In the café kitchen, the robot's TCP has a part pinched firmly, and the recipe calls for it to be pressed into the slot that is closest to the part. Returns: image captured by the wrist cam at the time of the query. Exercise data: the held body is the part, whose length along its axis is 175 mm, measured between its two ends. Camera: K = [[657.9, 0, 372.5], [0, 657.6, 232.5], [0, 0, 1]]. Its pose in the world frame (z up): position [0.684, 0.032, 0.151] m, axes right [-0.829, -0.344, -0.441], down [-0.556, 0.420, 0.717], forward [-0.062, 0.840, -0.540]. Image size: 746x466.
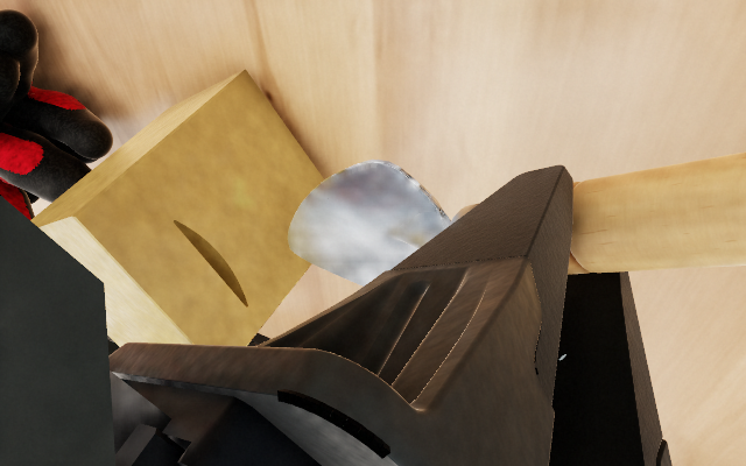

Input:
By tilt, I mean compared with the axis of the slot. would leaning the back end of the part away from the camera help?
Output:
yes

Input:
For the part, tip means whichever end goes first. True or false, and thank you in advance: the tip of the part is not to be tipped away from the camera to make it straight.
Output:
True
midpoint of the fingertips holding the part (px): (581, 210)
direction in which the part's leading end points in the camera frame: [-0.62, 0.08, 0.78]

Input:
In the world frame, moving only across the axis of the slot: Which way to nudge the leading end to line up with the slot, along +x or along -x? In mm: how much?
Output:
4.0 mm +x
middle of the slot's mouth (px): (216, 260)
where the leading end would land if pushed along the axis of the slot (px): (234, 257)

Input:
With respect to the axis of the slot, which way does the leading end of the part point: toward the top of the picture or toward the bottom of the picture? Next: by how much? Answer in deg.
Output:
1° up

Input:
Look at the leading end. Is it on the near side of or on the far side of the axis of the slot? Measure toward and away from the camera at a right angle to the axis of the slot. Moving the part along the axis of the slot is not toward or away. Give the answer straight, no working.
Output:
far side

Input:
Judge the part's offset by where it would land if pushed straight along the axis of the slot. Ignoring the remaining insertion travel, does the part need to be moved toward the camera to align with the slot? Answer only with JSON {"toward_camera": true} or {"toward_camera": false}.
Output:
{"toward_camera": true}

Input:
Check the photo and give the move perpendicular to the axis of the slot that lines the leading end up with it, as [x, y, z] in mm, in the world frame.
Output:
[4.0, -2.1, 5.6]

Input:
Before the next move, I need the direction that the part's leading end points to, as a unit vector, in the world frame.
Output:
[0.42, 0.90, -0.09]

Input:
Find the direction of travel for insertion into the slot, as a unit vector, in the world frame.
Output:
[0.47, 0.88, 0.00]
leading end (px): (291, 249)
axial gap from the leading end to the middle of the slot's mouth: 32.3 mm
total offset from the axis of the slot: 7.2 mm
